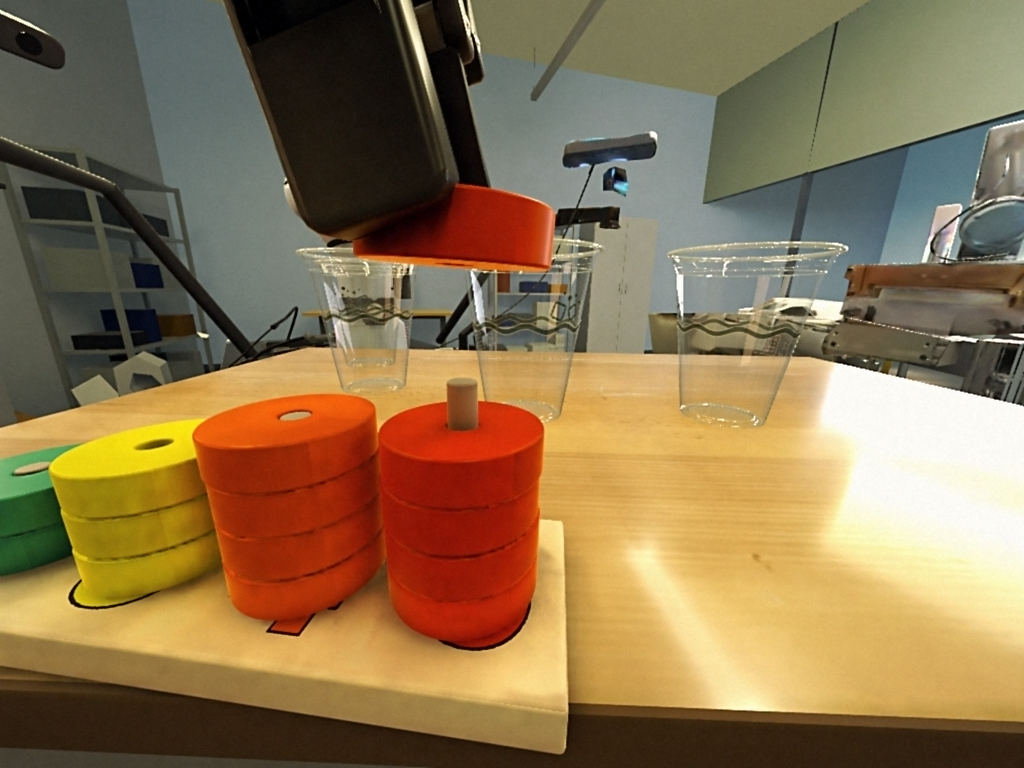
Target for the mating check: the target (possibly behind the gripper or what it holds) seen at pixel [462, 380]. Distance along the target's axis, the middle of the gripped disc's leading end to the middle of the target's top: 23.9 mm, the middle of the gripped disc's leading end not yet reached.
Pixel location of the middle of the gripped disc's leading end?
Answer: (456, 264)
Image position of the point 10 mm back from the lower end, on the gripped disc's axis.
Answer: (457, 209)
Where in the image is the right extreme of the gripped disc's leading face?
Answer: (548, 271)
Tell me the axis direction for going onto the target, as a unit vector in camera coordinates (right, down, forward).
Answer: [-0.02, 0.97, 0.25]
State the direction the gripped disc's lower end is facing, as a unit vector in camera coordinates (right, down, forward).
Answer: [-0.06, 0.96, 0.27]
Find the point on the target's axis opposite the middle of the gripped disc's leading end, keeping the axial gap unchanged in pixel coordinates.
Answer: (459, 265)
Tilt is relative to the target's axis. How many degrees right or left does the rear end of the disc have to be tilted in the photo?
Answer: 2.5° left.
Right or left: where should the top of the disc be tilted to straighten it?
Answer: left
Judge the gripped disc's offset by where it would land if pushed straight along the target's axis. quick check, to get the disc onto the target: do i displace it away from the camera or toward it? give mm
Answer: away from the camera, 2.6 mm
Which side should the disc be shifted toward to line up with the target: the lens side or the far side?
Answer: the far side
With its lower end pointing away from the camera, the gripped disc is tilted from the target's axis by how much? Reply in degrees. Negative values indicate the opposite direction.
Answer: 1.4
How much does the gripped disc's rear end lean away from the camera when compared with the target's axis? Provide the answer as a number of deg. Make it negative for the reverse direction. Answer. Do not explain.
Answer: -1.4
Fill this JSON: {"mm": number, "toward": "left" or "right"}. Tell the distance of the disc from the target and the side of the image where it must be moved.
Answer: {"mm": 0.7, "toward": "right"}
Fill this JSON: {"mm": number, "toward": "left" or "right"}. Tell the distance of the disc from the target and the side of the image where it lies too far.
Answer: {"mm": 0.7, "toward": "left"}
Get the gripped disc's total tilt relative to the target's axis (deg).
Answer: 2.9°
